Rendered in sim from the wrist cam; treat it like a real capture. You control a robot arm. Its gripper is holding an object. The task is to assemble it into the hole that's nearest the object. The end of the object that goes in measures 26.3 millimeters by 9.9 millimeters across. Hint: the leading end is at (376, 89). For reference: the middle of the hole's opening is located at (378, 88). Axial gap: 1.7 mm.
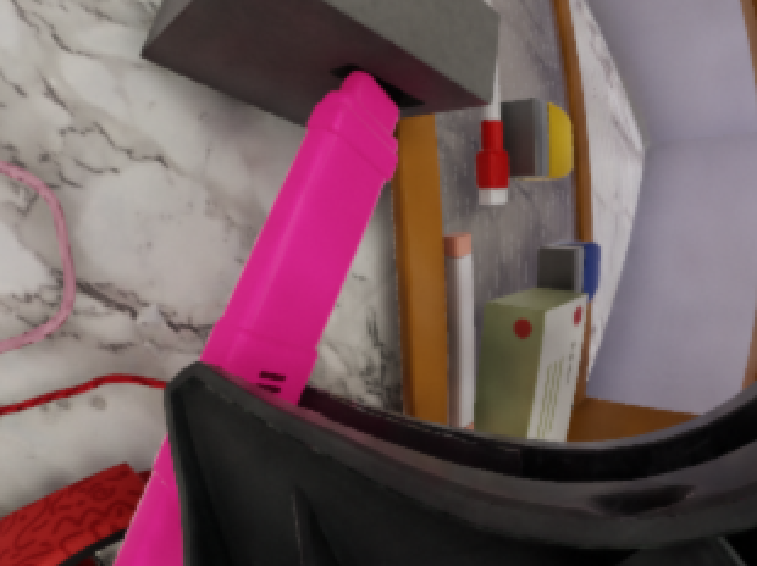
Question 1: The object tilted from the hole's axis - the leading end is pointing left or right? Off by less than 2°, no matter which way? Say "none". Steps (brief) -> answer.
Leading end at (376, 89)
50 mm back along its center line: (297, 274)
If it were straight, that would be at (334, 285)
The difference has a component of 37.0 px left
At about 4.38 px/mm, that's 37.0 / 4.38 = 8.4 mm
Its tail end leans asin(8.4 / 50) = 10° that way, so its leading end points right
So: Right

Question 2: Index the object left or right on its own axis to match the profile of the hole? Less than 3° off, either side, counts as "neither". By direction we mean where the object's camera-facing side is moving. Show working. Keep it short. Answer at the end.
Across its leading end, its midline runs from (367, 89) to (386, 89)
Matched to the hole, that would run from (368, 91) to (385, 87)
So it's rolled about 13° right
So: Left

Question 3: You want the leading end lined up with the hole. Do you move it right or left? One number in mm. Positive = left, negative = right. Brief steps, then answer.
Leading end at (376, 89), hole at (378, 88)
Gap along the axis ≈ 1.7 mm
Pushed straight in, it lands at (378, 83)
Its miss has a component of 1.3 px left
Scale that way ≈ 3.82 px/mm
Offset = 1.3 / 3.82 = 0.3 mm
So: -0.3

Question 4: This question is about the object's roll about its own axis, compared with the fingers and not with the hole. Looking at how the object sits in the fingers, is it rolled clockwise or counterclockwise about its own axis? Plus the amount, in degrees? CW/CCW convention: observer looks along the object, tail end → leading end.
Counterclockwise, 2°

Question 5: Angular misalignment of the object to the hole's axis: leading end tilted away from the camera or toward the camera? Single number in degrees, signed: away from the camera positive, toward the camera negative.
7

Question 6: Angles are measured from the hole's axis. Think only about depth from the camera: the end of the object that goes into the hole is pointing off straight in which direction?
Away from the camera
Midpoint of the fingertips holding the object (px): (270, 369)
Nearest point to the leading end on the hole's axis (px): (377, 94)
